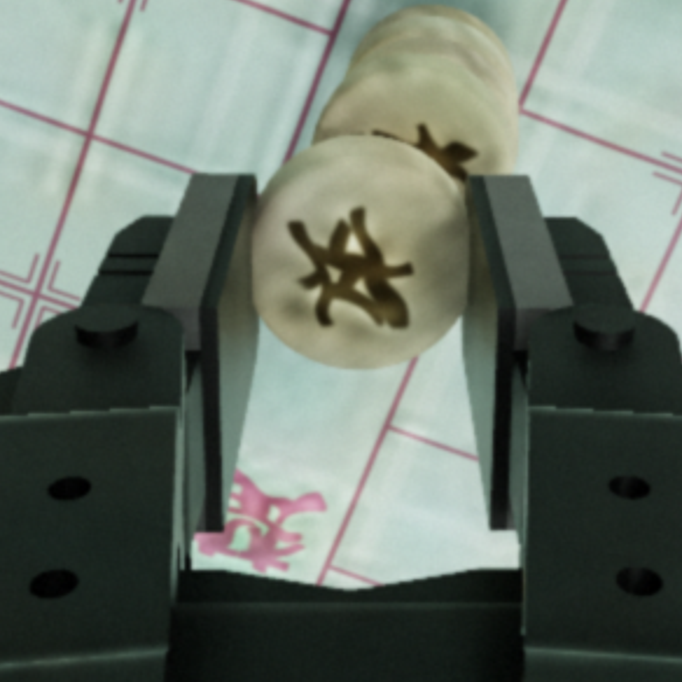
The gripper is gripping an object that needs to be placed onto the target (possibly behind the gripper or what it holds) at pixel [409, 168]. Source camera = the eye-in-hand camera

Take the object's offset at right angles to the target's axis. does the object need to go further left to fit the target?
no

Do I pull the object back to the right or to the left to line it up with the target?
right

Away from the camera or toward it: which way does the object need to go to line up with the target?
toward

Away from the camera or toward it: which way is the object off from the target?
away

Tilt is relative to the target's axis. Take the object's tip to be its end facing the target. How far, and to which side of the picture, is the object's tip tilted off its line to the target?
5° to the left

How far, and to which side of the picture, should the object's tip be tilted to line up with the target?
5° to the right
